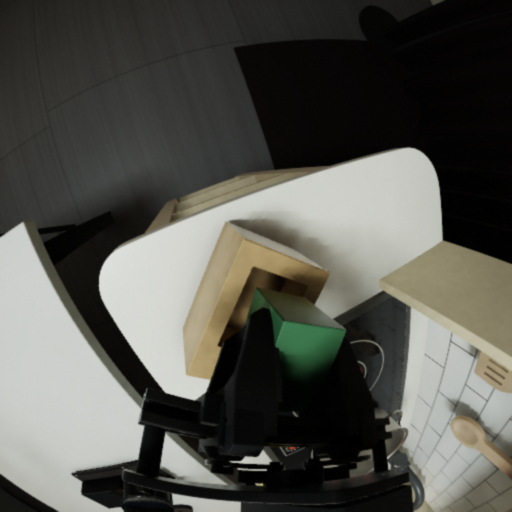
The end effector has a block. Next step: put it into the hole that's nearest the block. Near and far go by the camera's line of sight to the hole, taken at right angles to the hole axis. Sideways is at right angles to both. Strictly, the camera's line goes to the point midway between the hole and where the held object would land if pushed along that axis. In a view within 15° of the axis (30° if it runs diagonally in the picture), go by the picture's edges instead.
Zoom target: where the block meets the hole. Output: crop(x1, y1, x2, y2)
crop(160, 250, 350, 440)
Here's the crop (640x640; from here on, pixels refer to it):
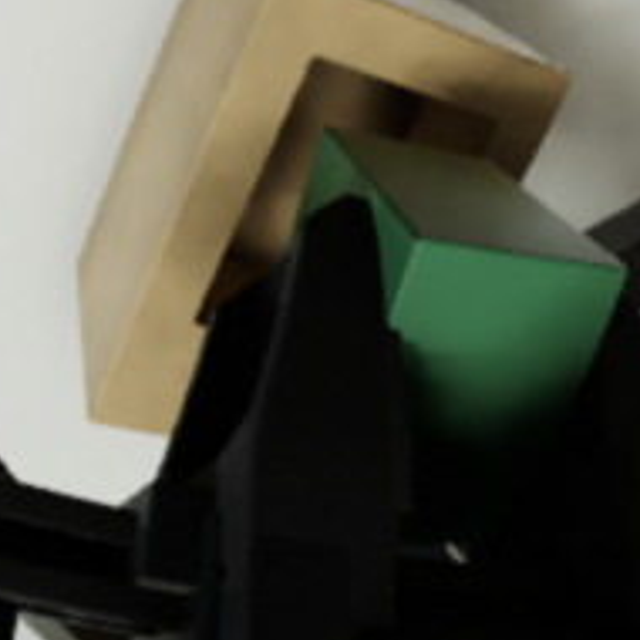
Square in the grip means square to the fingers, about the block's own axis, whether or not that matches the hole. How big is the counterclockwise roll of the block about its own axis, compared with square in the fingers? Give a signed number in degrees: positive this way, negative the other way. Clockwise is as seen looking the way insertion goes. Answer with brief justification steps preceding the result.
Across its leading end, its midline runs from [330, 378] to [409, 142]
Square in the fingers, that would run from [316, 376] to [424, 146]
So it's rolled about 7° counterclockwise
Answer: 7
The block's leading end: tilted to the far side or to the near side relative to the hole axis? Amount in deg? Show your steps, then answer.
If it were straight, the block would be seen about 38° from end-on
It's seen about 31° from end-on
Its tail end leans 38 - 31 = 7° to the near side, so its leading end points to the far side
Answer: far side, 7°
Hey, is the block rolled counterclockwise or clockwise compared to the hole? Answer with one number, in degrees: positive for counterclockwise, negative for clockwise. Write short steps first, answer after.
Across its leading end, its midline runs from [330, 378] to [409, 142]
Matched to the hole, that would run from [317, 376] to [423, 146]
So it's rolled about 6° counterclockwise
Answer: 6
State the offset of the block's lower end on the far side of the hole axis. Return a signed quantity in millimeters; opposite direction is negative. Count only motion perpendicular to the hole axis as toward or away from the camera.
4.8
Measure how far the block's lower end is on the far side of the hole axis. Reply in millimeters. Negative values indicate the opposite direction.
4.8
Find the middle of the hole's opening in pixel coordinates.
[347, 225]
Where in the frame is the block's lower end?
[368, 267]
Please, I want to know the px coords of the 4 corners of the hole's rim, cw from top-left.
[313, 53], [501, 120], [375, 361], [191, 324]
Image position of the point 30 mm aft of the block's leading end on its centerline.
[444, 379]
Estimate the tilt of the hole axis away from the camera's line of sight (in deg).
35°
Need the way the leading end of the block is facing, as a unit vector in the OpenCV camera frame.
[-0.24, -0.17, 0.96]
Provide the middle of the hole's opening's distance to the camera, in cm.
12.6 cm
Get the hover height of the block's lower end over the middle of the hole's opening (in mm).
4.8 mm
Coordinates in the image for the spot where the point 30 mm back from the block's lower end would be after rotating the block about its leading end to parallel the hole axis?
[453, 399]
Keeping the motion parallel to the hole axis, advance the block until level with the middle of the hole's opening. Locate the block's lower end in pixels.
[358, 250]
